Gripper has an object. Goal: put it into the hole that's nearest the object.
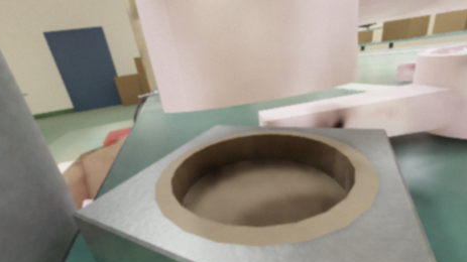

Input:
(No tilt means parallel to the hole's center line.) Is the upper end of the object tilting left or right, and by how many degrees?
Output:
Left, 2 degrees
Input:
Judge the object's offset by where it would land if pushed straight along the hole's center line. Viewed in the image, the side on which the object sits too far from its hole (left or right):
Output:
Right
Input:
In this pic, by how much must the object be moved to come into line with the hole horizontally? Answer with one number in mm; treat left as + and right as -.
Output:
+1.2 mm
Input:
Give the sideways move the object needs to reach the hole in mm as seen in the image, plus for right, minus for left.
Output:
-1.2 mm
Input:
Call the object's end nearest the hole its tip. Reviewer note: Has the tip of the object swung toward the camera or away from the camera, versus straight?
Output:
The tip has swung 6° toward the camera.
